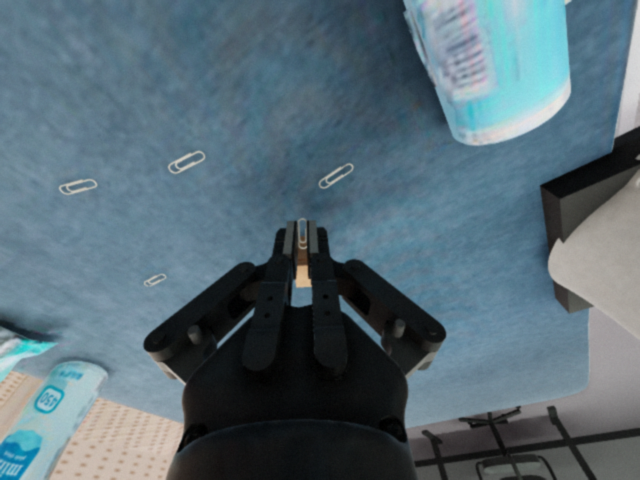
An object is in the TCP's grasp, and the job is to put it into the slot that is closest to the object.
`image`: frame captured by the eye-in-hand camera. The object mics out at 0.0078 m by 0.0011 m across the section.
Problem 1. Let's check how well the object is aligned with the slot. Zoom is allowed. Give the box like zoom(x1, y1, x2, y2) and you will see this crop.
zoom(260, 190, 360, 290)
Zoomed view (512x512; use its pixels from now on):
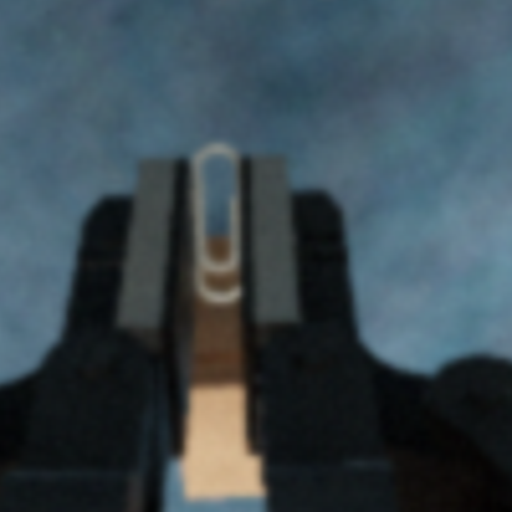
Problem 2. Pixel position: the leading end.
[222, 300]
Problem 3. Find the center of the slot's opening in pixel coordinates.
[227, 358]
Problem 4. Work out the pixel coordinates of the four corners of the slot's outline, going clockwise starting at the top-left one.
[198, 354], [255, 351], [256, 362], [197, 364]
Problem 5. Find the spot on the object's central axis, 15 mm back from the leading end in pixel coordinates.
[218, 223]
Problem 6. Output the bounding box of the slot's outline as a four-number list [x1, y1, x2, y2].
[197, 351, 256, 364]
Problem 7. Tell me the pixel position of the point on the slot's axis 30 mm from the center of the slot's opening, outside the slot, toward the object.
[215, 201]
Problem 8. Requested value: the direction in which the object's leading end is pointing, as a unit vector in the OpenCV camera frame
[0.00, 0.75, 0.66]
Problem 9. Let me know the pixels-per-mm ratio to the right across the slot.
6.6
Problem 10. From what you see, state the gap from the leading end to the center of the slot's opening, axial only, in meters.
0.0096 m
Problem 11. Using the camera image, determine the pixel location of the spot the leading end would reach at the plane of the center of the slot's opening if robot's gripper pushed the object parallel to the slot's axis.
[225, 347]
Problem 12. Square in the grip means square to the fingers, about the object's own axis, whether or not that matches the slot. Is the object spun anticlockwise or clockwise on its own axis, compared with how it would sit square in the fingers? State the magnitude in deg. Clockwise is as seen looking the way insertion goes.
Unclear from this view: probably between 6.0 degrees clockwise and 28.0 degrees anticlockwise. A closer look or another angle would help.
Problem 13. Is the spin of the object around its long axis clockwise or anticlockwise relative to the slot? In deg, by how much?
Can't tell exactly from this view: probably between 5.0 degrees clockwise and 29.0 degrees anticlockwise. I'd look again from closer, or from another side.
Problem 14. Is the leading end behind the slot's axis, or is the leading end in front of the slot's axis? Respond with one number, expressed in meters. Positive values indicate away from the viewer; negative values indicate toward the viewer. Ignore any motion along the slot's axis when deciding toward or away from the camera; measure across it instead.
0.0024
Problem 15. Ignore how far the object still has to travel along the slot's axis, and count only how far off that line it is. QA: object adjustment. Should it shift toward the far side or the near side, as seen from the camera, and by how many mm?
Near side, 2.4 mm
